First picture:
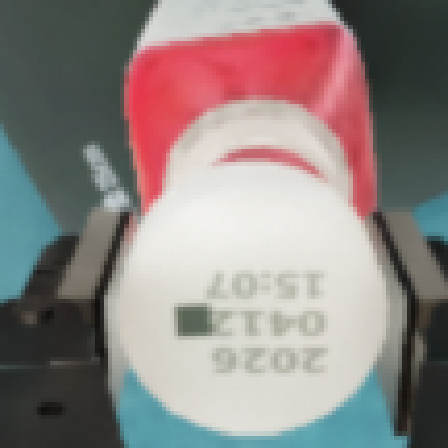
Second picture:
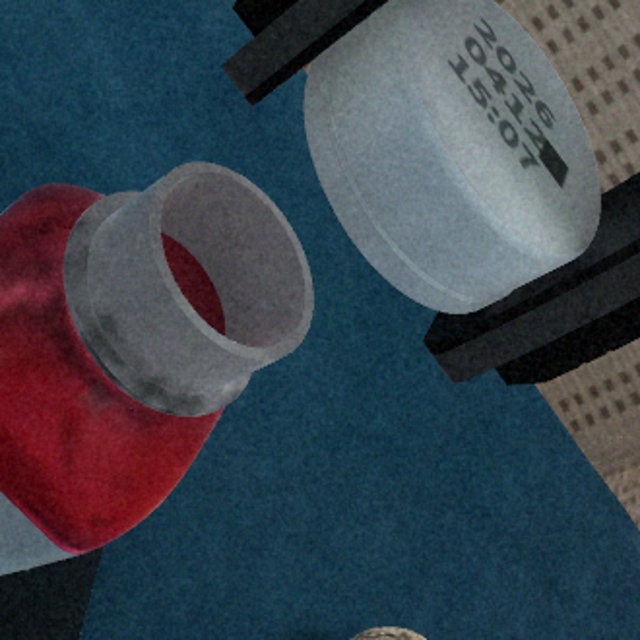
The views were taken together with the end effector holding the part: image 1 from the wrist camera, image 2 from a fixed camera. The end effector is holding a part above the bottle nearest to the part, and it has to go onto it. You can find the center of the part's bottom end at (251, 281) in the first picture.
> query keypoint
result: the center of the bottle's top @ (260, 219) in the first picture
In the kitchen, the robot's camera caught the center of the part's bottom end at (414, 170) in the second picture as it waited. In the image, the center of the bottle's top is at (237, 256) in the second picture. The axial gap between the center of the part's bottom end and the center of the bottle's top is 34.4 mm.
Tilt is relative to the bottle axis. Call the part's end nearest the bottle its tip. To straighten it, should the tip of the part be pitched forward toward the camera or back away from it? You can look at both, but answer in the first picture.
The tip should be pitched forward toward the camera.
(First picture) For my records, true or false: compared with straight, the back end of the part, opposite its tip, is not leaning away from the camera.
True
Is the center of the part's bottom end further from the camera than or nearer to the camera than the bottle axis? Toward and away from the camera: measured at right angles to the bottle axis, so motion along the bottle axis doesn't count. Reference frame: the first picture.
Nearer
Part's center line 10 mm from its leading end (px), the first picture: (252, 303)
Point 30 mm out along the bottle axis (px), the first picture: (265, 285)
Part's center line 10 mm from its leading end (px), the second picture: (472, 134)
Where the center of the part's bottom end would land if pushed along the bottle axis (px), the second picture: (239, 278)
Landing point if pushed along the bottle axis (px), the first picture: (247, 205)
